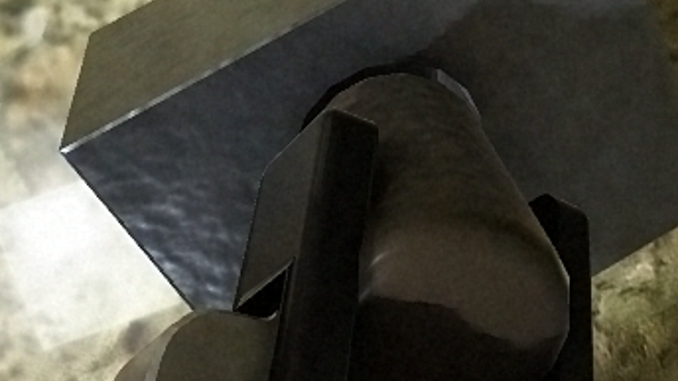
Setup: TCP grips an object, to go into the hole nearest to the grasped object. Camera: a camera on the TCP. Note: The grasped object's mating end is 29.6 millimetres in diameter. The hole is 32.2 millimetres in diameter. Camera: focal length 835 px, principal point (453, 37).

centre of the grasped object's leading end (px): (389, 147)
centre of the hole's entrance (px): (391, 150)
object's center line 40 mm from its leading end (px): (445, 298)
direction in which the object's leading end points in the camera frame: [-0.24, -0.34, 0.91]
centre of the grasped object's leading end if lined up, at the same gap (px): (394, 156)
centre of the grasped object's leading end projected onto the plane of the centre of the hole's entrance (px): (387, 142)
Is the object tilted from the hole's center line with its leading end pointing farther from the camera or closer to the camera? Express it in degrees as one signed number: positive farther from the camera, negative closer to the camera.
+3
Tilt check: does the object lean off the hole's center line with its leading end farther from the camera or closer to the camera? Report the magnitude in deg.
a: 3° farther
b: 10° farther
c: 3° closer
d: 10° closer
a
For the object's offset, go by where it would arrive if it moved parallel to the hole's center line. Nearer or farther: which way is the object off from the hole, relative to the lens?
Nearer
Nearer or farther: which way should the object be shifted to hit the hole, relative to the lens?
Farther
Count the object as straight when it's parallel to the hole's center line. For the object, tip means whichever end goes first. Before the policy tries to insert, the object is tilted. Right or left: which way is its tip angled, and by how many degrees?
Right, 2 degrees
